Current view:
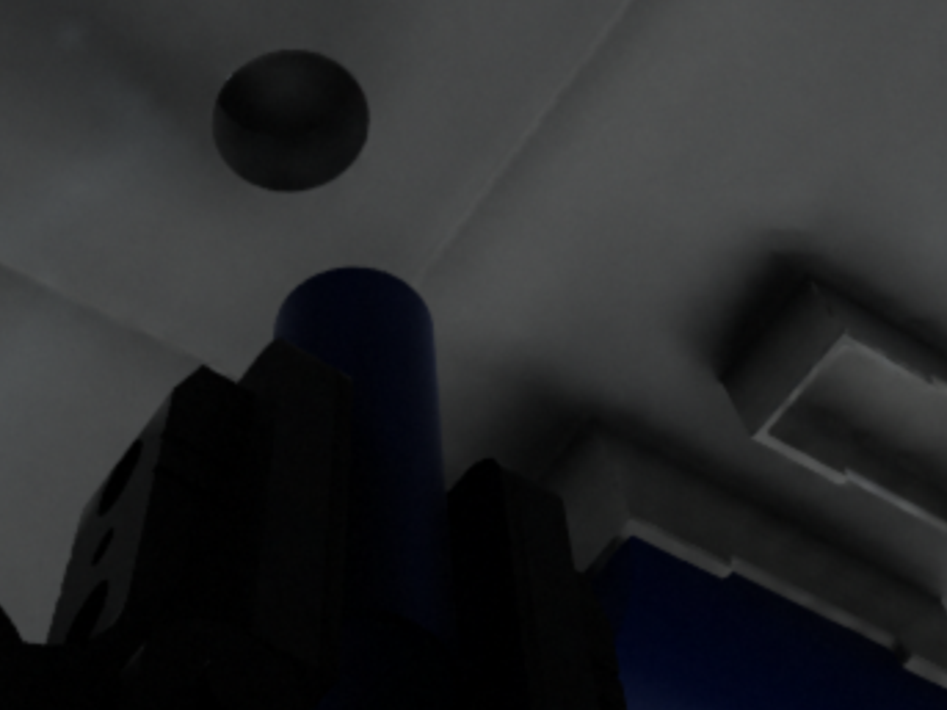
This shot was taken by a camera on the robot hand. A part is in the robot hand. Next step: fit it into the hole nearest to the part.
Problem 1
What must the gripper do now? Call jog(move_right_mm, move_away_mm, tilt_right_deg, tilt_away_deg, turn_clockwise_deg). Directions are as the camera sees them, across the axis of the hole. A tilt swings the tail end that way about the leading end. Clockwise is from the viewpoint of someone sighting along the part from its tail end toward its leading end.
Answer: jog(-2.9, -14.1, 6, 1, 0)
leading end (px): x=353, y=333
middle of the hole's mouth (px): x=290, y=122
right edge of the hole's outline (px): x=368, y=109
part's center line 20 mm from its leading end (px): x=353, y=454
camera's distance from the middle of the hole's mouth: 17.8 cm
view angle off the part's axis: 33°
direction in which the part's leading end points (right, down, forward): [-0.03, -0.45, 0.89]
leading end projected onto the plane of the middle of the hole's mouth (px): x=335, y=230
